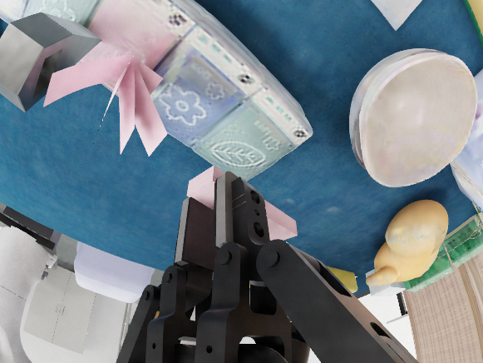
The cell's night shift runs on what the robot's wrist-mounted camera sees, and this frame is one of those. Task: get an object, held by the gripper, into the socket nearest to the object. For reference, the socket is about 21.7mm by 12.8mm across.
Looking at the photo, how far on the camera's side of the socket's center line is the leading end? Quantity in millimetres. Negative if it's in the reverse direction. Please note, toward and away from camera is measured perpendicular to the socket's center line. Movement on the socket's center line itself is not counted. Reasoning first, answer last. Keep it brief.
Leading end at [199, 181], socket at [46, 73]
Gap along the axis ≈ 87.8 mm
Pushed straight in, it lands at [44, 74]
Its miss has a component of 1.2 px nearer to the camera
Scale that way ≈ 0.77 px/mm
Offset = 1.2 / 0.77 = 1.6 mm
So: 1.6
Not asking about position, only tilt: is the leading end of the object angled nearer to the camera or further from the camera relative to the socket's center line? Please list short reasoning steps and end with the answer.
Leading end at [199, 181]
50 mm back along its center line: [262, 218]
If it were straight, that would be at [265, 222]
The difference has a component of 4.7 px further from the camera
At about 1.1 px/mm, that's 4.7 / 1.1 = 4.3 mm
Its back end leans asin(4.3 / 50) = 5° that way, so its leading end points nearer to the camera
So: nearer
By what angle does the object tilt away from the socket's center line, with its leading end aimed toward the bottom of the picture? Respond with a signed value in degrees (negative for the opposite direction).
1
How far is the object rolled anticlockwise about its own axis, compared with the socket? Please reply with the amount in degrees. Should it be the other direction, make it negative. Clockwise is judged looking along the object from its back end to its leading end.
6
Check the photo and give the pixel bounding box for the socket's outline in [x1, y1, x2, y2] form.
[32, 48, 63, 98]
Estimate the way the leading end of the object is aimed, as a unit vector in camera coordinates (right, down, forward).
[-0.69, -0.48, -0.55]
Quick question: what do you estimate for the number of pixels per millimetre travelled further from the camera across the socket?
0.8
